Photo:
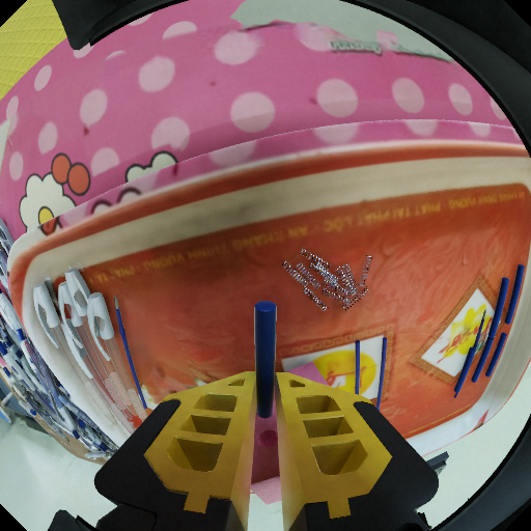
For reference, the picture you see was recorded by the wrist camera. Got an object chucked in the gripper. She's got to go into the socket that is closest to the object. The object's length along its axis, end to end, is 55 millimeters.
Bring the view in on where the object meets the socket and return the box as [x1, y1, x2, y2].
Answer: [210, 360, 320, 470]
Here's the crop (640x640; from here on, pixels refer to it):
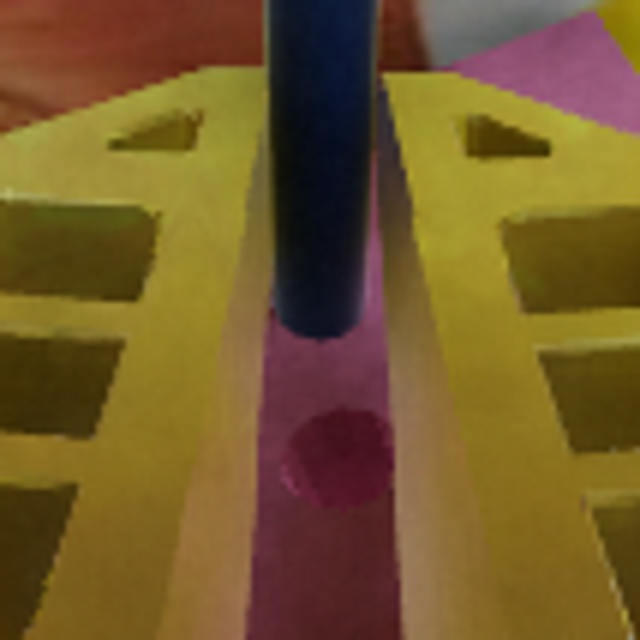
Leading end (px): [320, 307]
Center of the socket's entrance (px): [342, 457]
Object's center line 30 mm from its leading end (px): [321, 30]
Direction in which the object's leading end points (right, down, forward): [0.00, 0.93, 0.36]
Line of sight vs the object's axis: 35 deg
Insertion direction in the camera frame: [0.20, 0.92, 0.35]
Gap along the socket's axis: 21 mm
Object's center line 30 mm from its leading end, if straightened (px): [219, 34]
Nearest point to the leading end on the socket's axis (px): [285, 326]
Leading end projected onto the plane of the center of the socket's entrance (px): [372, 440]
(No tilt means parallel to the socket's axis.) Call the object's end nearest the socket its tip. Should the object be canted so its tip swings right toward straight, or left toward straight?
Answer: Right
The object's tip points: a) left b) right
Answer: a
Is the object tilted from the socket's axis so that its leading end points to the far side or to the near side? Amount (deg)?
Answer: Far side, 4 deg
